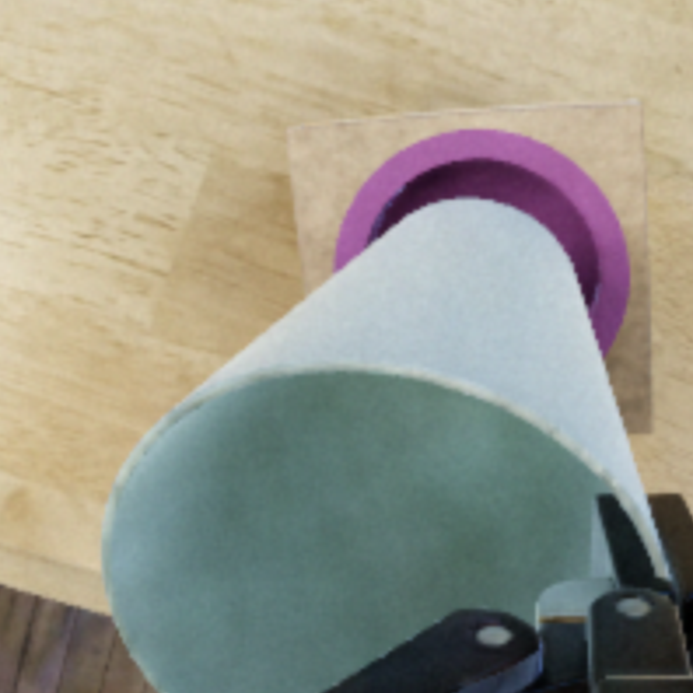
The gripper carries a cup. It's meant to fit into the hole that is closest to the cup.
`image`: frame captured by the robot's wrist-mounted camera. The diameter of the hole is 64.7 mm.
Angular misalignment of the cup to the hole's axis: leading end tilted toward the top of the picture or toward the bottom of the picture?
up
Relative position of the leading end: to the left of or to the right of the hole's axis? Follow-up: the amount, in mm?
left, 1.0 mm
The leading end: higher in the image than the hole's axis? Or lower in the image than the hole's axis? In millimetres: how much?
lower, 3.6 mm
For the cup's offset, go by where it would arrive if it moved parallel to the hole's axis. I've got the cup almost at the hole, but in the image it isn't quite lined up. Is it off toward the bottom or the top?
bottom
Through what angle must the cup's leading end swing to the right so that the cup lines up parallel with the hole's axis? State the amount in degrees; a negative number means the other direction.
-1
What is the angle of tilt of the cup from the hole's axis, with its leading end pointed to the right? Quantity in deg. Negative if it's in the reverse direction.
1
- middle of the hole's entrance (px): [479, 277]
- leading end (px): [472, 299]
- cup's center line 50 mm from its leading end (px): [445, 386]
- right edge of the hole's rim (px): [600, 281]
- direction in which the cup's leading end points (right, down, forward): [0.13, -0.53, 0.84]
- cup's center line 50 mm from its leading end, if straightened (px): [447, 351]
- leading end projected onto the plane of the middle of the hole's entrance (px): [476, 290]
